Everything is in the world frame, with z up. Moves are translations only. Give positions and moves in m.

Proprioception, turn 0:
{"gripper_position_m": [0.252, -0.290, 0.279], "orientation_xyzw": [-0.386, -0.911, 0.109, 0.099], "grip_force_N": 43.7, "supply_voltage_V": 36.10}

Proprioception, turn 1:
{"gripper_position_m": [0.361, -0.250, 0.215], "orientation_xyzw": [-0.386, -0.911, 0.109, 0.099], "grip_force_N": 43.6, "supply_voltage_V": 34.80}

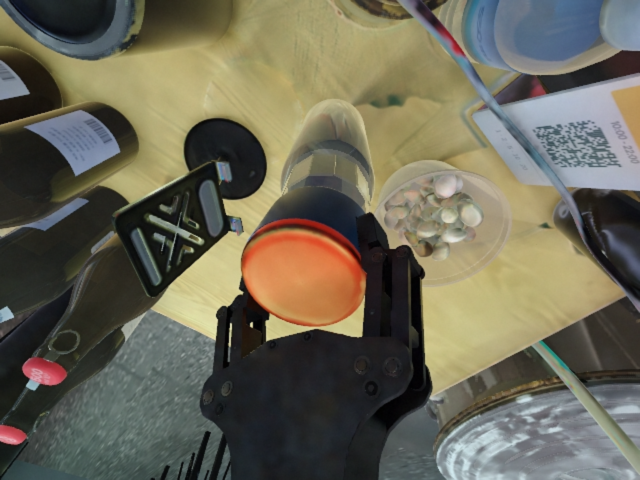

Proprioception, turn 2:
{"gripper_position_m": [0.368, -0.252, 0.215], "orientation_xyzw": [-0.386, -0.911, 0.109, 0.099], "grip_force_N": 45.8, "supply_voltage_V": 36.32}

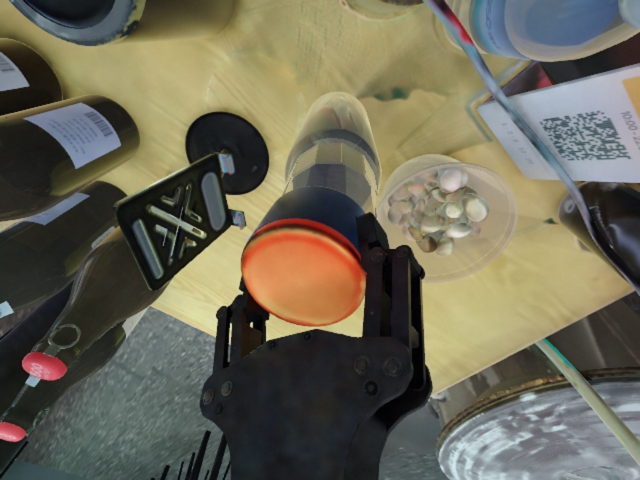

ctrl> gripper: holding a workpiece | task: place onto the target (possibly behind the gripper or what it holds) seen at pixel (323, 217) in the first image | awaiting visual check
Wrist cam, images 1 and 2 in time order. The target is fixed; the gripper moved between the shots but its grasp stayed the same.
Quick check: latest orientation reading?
[-0.386, -0.911, 0.109, 0.099]
